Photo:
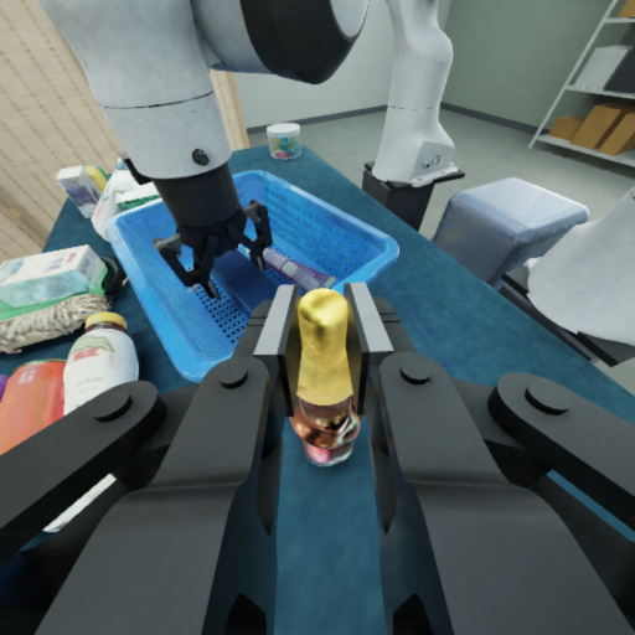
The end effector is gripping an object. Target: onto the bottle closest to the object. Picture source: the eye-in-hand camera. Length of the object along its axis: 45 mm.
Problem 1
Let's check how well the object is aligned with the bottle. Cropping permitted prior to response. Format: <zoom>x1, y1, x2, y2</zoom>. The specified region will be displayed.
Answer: <zoom>180, 300, 410, 530</zoom>
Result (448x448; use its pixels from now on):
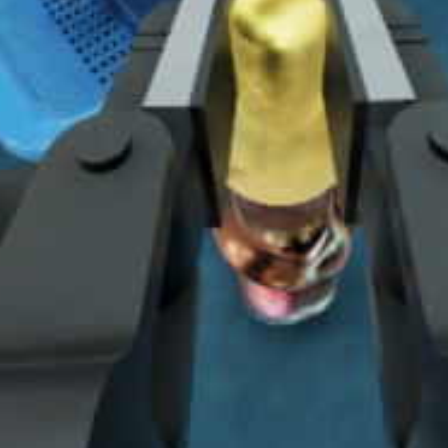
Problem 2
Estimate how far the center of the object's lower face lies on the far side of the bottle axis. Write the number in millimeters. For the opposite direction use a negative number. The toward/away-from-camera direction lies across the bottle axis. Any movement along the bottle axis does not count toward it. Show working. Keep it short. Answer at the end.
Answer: Bottom at (280, 131), bottle at (281, 171)
Gap along the axis ≈ 38.7 mm
Pushed straight on, it lands at (281, 186)
Its miss has a component of 15.7 px towards the camera
Scale that way ≈ 3.18 px/mm
Offset = 15.7 / 3.18 = 4.9 mm
So: -4.9
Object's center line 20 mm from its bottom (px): (279, 89)
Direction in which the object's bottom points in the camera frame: [0.03, 0.60, 0.80]
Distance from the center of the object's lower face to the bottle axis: 4.9 mm
